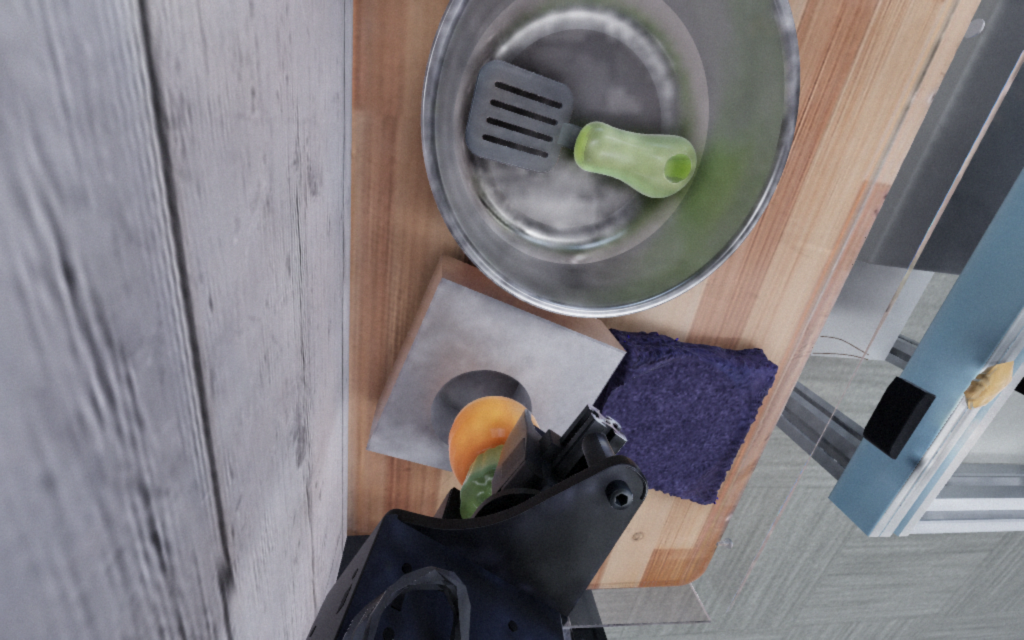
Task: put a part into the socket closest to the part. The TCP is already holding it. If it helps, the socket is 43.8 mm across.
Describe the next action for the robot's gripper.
Tilt the part's tail end 8° away from the camera, pivoting on its leading end. Shift the part 3.5 mm left and 9.3 mm towards the camera. Then push it straight in.
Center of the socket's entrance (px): [482, 413]
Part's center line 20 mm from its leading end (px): [498, 459]
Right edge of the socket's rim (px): [532, 405]
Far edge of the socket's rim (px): [488, 453]
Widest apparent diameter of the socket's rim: 102 px
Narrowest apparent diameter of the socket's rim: 83 px
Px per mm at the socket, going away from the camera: 1.9
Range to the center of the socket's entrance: 18.6 cm
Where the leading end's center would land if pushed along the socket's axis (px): [492, 429]
